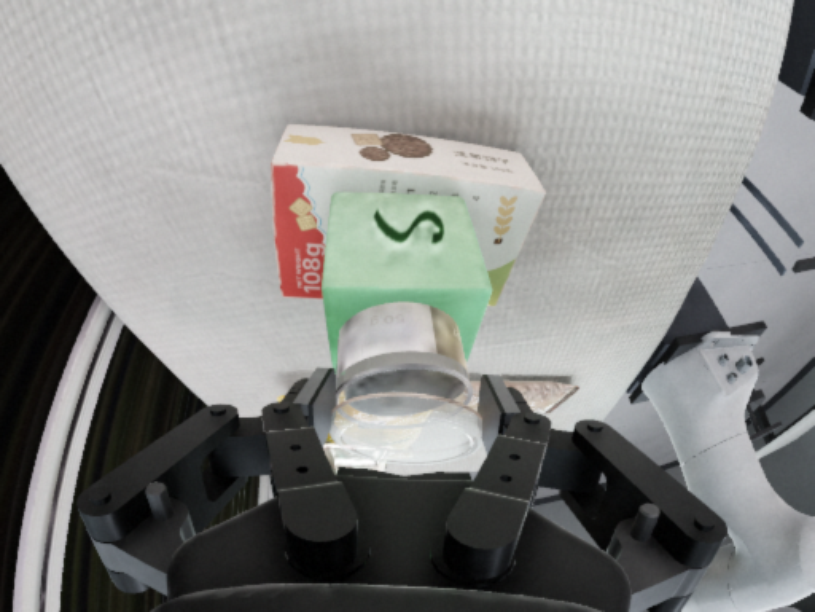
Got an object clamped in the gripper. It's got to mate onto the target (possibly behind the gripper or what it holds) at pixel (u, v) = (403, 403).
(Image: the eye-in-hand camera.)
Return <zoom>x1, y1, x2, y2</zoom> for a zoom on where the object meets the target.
<zoom>260, 250, 550, 540</zoom>
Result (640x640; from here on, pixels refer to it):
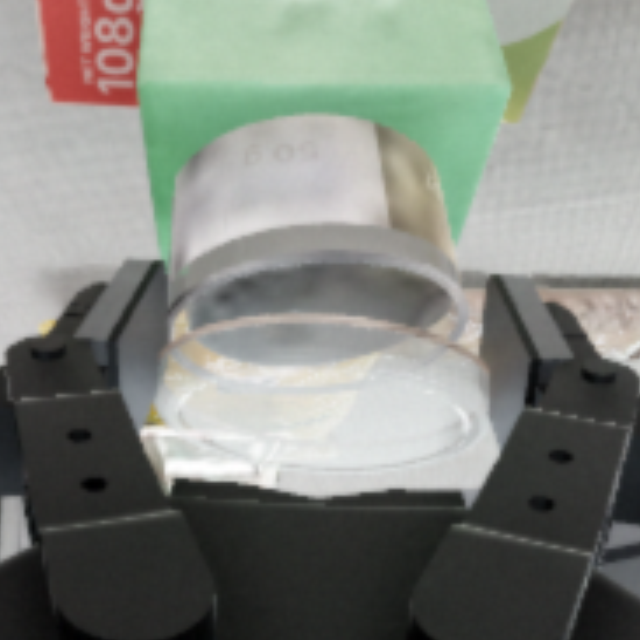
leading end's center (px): (324, 389)
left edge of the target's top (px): (163, 349)
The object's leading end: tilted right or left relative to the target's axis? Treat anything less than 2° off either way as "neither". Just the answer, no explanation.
right
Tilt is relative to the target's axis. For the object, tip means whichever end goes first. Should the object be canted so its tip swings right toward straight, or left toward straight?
Left
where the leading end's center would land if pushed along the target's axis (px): (320, 338)
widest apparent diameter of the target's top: 310 px
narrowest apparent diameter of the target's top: 137 px
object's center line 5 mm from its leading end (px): (323, 414)
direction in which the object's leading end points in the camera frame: [0.05, -0.77, 0.63]
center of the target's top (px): (317, 338)
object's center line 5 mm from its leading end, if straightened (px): (326, 413)
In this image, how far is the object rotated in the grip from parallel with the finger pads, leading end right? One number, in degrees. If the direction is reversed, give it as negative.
1
